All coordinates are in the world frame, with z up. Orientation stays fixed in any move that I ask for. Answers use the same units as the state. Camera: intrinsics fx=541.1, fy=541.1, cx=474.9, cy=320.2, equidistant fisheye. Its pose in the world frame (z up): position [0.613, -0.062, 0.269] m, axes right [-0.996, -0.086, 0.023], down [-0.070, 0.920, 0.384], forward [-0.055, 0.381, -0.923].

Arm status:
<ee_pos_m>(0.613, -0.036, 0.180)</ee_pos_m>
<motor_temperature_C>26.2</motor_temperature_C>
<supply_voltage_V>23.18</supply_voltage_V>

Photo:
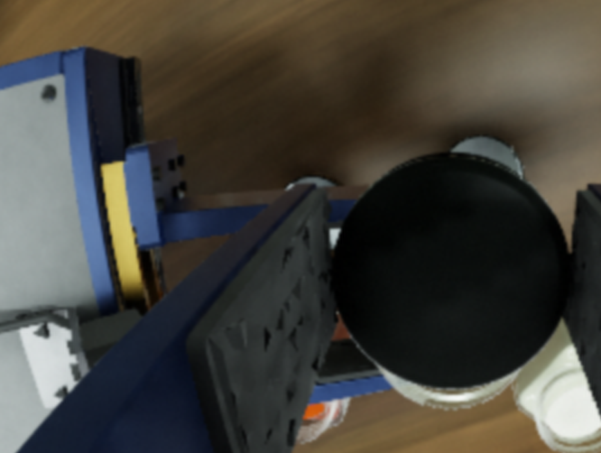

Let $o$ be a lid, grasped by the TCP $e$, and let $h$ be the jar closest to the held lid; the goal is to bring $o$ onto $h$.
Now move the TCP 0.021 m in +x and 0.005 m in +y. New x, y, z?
(0.634, -0.031, 0.180)

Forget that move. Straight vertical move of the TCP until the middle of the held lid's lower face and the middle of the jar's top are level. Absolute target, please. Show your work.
Now at (0.613, -0.036, 0.180)
Move by (0.000, 0.000, -0.016)
x: 0.613 + 0.000 = 0.613
y: -0.036 + 0.000 = -0.036
z: 0.180 - 0.016 = 0.164
So: (0.613, -0.036, 0.164)

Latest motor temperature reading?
26.2 C
